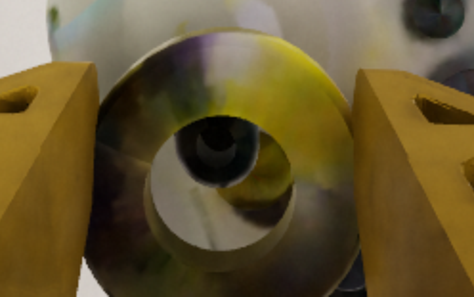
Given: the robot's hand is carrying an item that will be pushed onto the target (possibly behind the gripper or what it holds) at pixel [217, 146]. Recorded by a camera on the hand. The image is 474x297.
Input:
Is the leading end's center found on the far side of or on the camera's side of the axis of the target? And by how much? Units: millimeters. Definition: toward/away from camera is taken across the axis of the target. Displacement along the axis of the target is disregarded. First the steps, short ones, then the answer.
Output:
Leading end at x=218, y=174, target at x=217, y=146
Gap along the axis ≈ 4.8 mm
Pushed straight on, it lands at x=219, y=159
Its miss has a component of 12.1 px away from the camera
Scale that way ≈ 7.74 px/mm
Offset = 12.1 / 7.74 = 1.6 mm
So: far side, 1.6 mm

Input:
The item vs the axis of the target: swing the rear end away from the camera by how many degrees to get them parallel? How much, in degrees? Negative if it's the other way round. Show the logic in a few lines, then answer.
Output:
If it were straight, the item would be seen about 22° from end-on
It's seen about 22° from end-on
Its rear end leans 22 - 22 = 0°
So: 0
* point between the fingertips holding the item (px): x=225, y=101
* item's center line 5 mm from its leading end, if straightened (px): x=217, y=191
